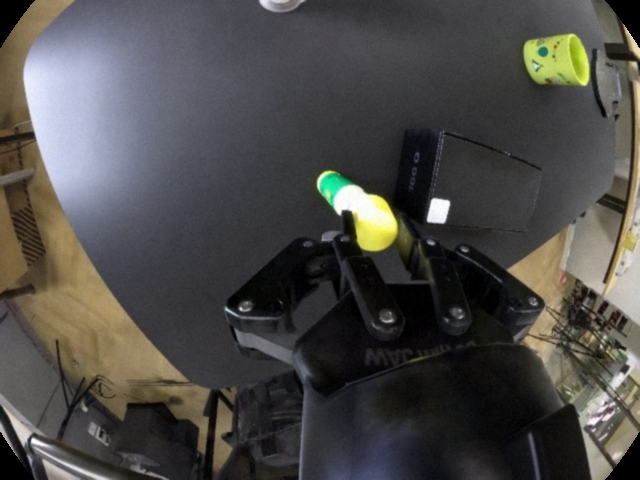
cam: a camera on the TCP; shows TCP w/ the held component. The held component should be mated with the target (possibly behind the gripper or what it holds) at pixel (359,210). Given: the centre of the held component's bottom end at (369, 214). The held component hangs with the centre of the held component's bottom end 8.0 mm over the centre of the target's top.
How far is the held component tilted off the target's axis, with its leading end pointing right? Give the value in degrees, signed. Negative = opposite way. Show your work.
Leading end at (369, 214)
20 mm back along its center line: (373, 225)
If it were straight, that would be at (379, 223)
The difference has a component of 5.7 px left
At about 1.37 px/mm, that's 5.7 / 1.37 = 4.2 mm
Its rear end leans asin(4.2 / 20) = 12° that way, so its leading end points right
Answer: 12
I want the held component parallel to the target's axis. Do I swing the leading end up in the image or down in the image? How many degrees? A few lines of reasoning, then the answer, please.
Leading end at (369, 214)
20 mm back along its center line: (373, 225)
If it were straight, that would be at (379, 223)
The difference has a component of 2.9 px down in the image
At about 1.4 px/mm, that's 2.9 / 1.4 = 2.1 mm
Its rear end leans asin(2.1 / 20) = 6° that way, so its leading end points up in the image
Answer: Down, 6 degrees
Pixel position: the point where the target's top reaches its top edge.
(360, 194)
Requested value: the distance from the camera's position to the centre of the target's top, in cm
19.7 cm
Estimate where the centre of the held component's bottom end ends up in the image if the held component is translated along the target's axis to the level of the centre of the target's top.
(365, 210)
